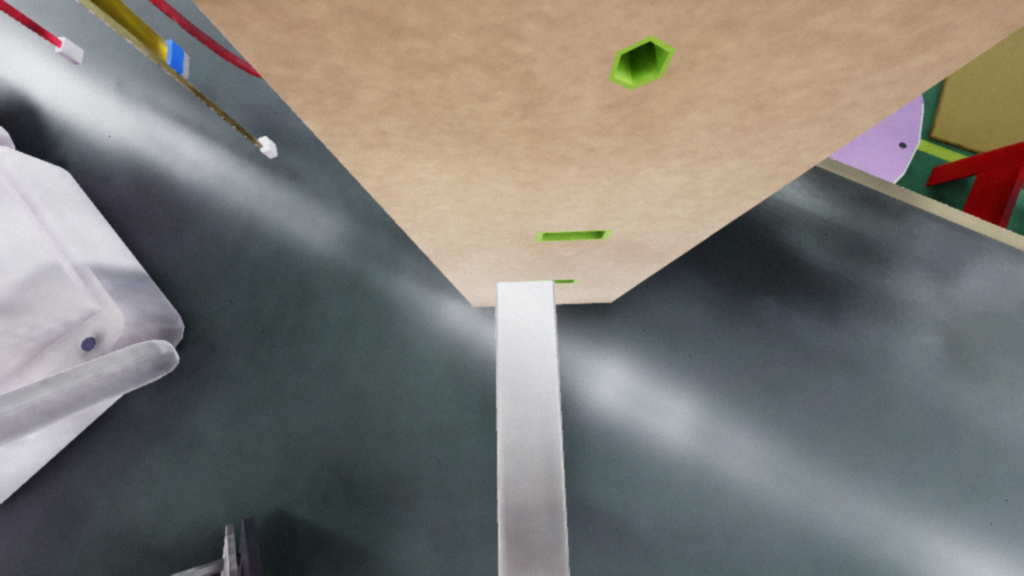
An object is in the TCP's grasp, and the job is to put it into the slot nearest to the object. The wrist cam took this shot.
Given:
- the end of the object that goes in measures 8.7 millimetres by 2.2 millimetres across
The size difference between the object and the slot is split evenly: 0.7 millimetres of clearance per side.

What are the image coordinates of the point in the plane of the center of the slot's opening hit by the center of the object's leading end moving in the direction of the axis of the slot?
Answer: (522, 223)

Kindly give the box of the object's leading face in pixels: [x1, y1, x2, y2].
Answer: [494, 280, 554, 284]

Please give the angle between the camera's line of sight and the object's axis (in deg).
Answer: 82°

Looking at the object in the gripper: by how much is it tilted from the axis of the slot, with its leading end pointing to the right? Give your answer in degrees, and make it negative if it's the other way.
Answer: 1

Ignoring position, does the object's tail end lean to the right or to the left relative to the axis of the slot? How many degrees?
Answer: Left, 1°

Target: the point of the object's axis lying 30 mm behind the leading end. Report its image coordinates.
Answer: (530, 505)

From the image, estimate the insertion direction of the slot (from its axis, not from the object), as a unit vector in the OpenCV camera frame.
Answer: [-0.03, -0.98, 0.21]

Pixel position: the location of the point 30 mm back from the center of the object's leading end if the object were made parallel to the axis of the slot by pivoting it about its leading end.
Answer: (533, 515)

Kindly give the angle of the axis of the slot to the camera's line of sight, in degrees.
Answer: 70°

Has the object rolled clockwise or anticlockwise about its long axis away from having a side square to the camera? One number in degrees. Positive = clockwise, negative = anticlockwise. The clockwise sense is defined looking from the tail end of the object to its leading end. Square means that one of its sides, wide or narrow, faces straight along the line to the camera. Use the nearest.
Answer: -2

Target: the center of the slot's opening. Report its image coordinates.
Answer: (573, 236)

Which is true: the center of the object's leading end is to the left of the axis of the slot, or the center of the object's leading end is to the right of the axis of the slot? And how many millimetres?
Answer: Left, 7.7 mm

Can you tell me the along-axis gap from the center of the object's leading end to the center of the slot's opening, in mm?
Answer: 9.0 mm

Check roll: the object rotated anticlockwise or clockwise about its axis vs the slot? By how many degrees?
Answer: Anticlockwise, 2°

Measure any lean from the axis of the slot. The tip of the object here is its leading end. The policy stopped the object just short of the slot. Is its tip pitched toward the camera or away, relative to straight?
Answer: Its tip is pitched toward the camera.

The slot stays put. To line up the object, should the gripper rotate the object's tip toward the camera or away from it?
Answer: Rotate the tip 5° away from the camera.

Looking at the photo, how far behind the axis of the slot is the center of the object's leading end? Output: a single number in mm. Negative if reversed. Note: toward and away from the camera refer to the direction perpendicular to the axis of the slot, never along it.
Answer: -6.9

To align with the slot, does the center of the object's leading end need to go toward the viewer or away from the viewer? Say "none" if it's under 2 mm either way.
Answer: Away

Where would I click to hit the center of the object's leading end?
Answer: (524, 282)
